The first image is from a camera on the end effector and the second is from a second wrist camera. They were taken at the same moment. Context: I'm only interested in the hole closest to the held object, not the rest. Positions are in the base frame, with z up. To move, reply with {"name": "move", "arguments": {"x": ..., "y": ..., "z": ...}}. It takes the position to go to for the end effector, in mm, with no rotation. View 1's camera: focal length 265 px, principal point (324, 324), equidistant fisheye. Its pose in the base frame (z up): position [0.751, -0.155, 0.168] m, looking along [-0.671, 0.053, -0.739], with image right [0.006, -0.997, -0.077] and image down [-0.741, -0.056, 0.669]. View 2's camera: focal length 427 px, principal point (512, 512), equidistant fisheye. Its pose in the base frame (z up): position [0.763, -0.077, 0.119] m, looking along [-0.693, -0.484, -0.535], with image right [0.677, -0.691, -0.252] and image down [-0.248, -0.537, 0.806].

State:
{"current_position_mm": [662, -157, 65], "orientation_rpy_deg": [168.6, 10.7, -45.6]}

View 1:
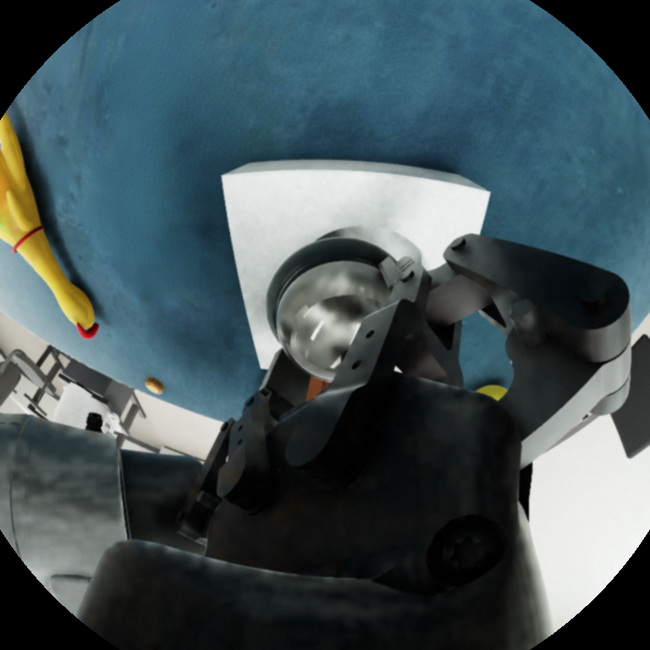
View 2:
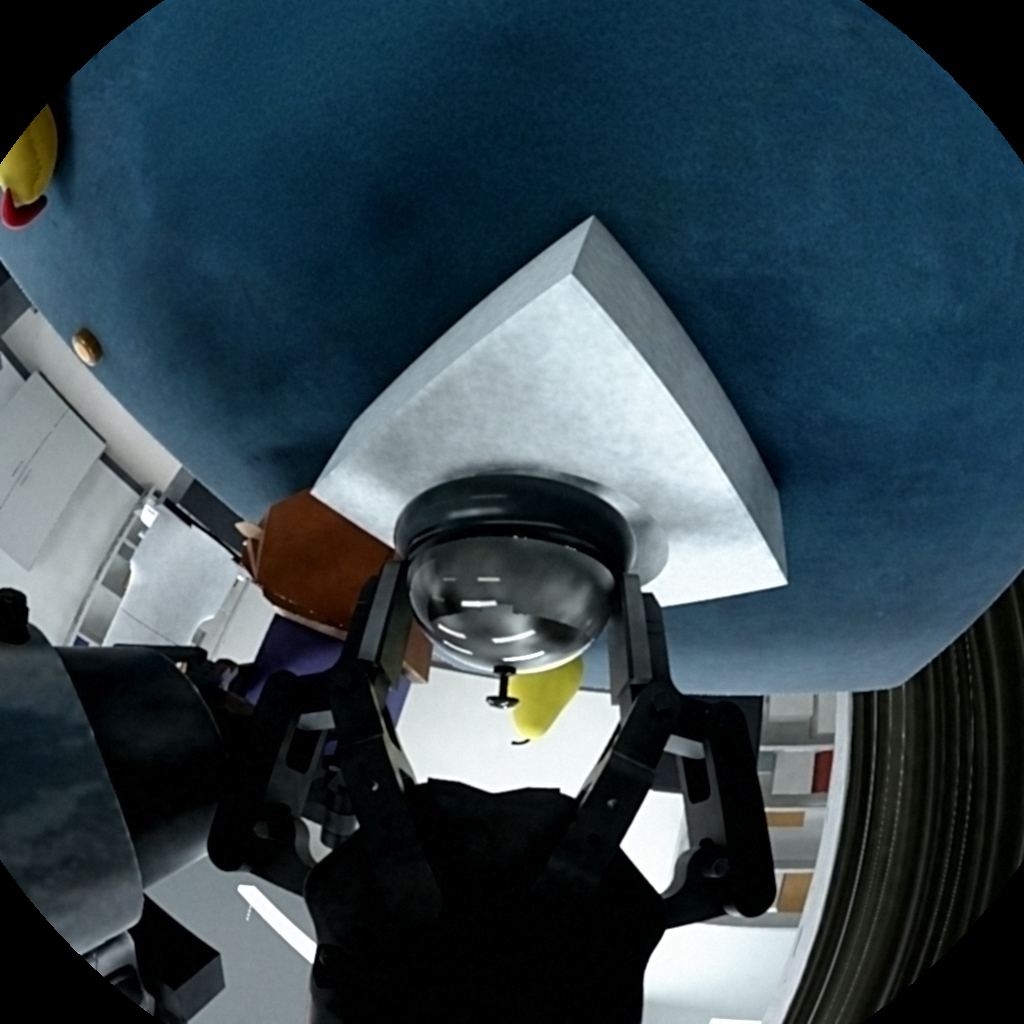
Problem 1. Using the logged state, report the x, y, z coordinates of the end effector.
[662, -157, 65]
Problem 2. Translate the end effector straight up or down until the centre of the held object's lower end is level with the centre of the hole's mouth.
{"name": "move", "arguments": {"x": 662, "y": -157, "z": 57}}
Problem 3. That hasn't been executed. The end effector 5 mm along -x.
{"name": "move", "arguments": {"x": 657, "y": -157, "z": 65}}
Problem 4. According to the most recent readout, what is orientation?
[168.6, 10.7, -45.6]
